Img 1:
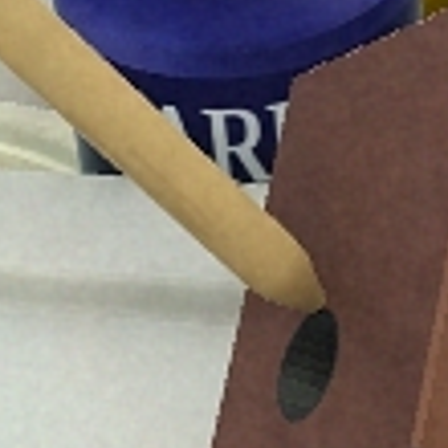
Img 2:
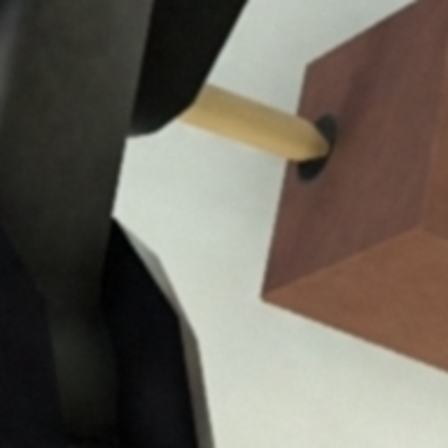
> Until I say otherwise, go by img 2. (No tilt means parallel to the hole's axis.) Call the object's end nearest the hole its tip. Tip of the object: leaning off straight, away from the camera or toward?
Away
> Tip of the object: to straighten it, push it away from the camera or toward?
Toward
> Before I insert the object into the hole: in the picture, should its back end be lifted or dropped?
Lifted
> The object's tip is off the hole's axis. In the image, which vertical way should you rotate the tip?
Down
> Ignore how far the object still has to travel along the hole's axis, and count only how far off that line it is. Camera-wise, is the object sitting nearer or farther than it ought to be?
nearer
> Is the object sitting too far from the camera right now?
No
